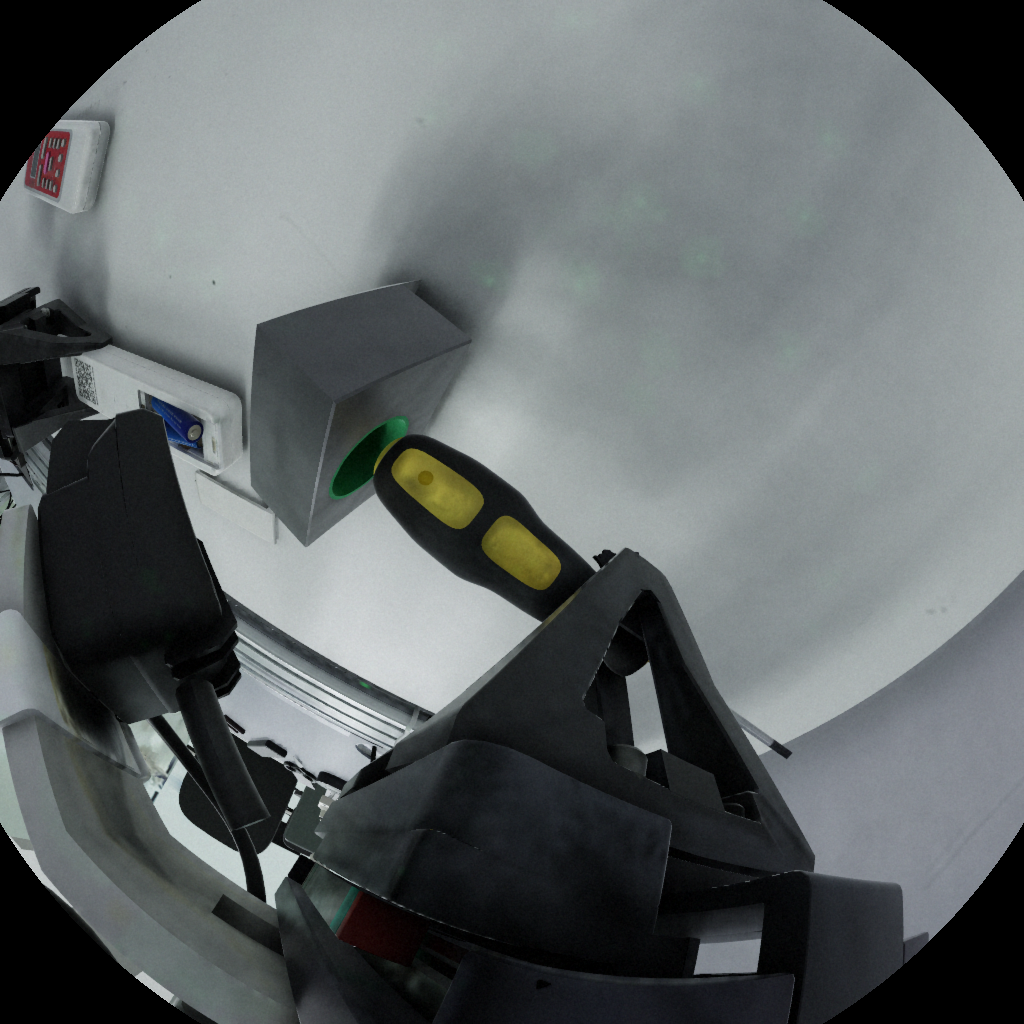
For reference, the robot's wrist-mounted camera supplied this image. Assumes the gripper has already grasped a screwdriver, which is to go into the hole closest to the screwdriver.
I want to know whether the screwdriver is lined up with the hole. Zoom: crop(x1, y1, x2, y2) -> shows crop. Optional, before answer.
crop(260, 370, 590, 700)
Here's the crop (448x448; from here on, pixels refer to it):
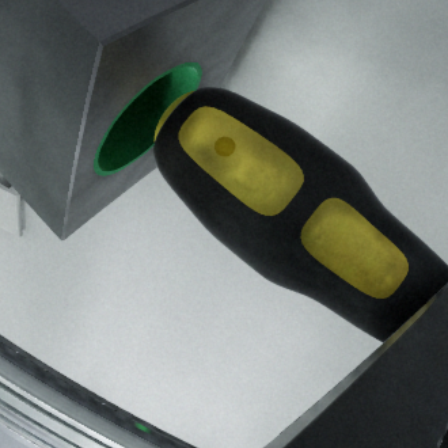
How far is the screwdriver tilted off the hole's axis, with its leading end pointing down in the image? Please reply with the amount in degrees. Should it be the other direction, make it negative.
5
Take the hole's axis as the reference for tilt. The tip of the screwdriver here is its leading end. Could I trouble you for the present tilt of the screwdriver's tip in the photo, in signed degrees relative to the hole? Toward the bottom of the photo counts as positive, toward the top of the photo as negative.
+5°
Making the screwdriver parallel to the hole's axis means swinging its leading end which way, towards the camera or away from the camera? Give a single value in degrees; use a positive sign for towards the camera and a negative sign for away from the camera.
1
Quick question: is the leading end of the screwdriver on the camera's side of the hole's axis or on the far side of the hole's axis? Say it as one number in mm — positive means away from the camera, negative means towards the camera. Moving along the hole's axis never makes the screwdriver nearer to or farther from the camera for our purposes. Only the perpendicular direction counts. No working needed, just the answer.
-5.2
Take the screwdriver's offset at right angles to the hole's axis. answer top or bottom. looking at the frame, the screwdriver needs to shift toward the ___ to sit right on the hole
bottom
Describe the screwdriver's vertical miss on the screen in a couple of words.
Too far up
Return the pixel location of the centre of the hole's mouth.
[149, 120]
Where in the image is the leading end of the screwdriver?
[169, 112]
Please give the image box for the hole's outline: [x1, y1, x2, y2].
[98, 66, 197, 171]
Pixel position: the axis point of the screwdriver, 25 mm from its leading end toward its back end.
[272, 193]
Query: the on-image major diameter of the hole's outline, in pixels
137
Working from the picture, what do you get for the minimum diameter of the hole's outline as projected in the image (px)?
44
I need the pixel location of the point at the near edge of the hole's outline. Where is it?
[130, 103]
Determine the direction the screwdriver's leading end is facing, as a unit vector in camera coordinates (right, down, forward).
[-0.79, -0.61, 0.00]
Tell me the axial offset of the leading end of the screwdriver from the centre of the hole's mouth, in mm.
3.6
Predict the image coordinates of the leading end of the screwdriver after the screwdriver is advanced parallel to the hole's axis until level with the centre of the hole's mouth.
[156, 99]
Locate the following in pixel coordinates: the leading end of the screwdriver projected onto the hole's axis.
[161, 132]
